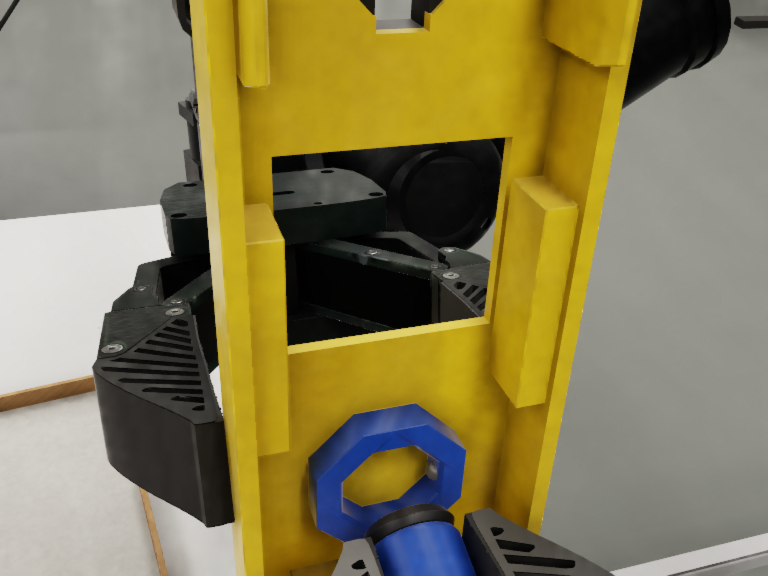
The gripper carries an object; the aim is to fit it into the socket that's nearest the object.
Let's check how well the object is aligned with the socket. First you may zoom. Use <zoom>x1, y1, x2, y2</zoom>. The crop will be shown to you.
<zoom>270, 346, 500, 576</zoom>
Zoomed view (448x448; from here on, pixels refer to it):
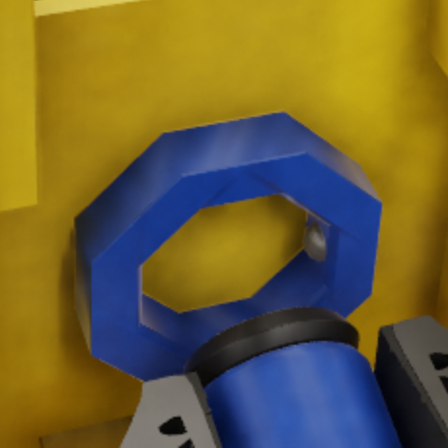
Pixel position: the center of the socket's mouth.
(237, 281)
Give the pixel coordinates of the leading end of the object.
(262, 346)
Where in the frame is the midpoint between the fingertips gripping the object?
(285, 436)
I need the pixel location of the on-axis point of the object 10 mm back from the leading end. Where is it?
(290, 428)
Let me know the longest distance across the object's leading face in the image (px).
179 px
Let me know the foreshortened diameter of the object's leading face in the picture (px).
66 px
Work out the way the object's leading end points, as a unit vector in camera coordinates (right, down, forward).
[-0.30, -0.75, 0.59]
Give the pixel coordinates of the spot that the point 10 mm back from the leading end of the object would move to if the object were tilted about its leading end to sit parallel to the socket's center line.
(292, 411)
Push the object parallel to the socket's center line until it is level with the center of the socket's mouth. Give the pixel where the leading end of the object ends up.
(242, 302)
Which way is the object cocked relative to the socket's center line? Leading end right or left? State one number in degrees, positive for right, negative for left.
6
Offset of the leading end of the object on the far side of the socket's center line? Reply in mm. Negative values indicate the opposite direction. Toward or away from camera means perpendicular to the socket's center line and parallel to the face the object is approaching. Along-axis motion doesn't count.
3.7
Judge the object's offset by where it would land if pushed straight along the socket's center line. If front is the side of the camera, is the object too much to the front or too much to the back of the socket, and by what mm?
Too much to the back, 3.7 mm.
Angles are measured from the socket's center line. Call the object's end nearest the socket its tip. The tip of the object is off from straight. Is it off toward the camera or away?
toward
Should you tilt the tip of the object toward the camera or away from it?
away
